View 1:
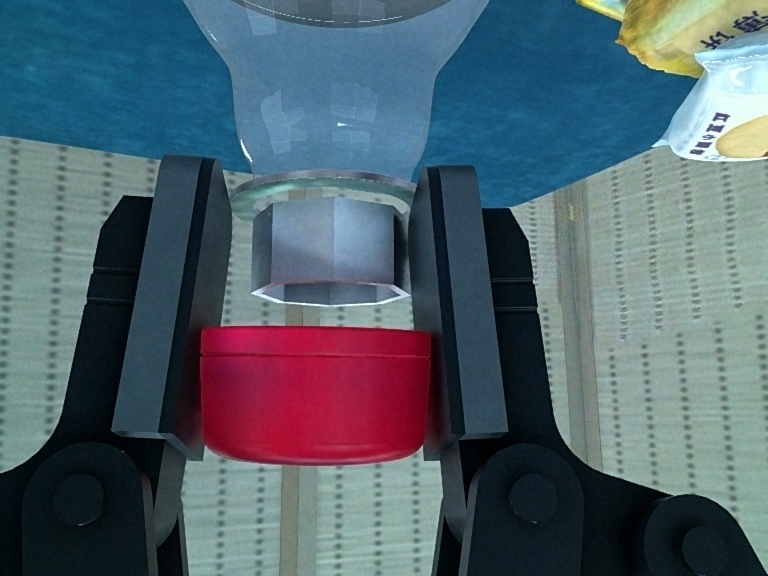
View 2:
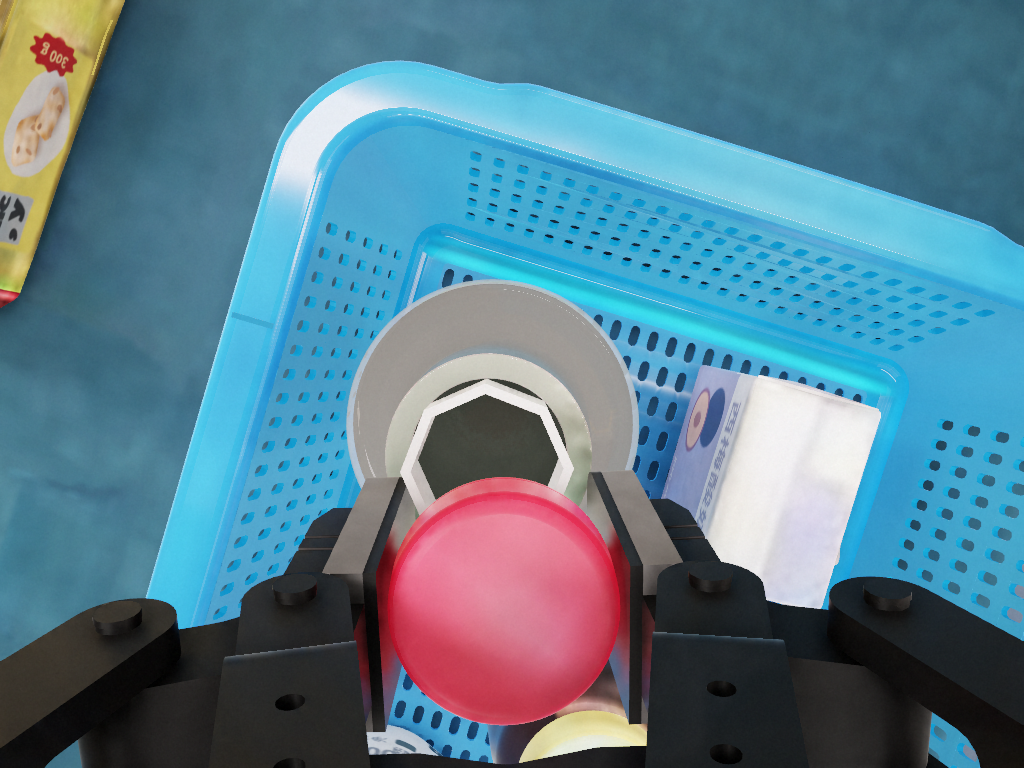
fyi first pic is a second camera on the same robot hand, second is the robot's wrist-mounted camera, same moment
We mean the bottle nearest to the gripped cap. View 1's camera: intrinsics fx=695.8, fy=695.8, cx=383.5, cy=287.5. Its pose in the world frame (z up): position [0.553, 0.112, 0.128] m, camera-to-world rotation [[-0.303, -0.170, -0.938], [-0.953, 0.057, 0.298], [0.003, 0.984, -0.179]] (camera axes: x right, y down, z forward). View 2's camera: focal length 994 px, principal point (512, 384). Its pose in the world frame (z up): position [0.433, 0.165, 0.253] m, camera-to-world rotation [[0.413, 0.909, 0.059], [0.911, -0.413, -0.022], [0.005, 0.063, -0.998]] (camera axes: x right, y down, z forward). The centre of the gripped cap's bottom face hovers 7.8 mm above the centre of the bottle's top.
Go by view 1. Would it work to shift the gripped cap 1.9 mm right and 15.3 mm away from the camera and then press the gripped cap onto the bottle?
No. Swing the gripped cap's rear end 4.1 deg toward the camera, pivoting on its leading end. Then make that move, and slide it straight on.
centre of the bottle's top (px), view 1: (331, 294)
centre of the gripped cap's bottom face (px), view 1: (318, 331)
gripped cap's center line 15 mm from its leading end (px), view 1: (315, 444)
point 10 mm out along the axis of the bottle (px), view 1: (331, 357)
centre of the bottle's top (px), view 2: (486, 470)
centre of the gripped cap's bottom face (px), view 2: (503, 586)
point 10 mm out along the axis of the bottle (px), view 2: (485, 481)
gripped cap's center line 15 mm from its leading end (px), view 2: (504, 610)
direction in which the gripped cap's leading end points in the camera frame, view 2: [-0.02, 0.01, 1.00]
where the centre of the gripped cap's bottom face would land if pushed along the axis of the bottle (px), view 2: (503, 572)
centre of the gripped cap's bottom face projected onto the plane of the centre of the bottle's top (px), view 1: (318, 275)
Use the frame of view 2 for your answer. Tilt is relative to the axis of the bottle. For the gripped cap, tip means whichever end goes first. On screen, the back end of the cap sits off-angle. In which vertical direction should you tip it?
Down
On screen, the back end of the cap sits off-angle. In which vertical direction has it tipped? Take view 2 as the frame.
Up
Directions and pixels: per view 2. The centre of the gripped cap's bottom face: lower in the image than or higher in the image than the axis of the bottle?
lower
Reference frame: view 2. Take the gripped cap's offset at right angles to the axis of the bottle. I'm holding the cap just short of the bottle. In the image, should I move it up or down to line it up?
up
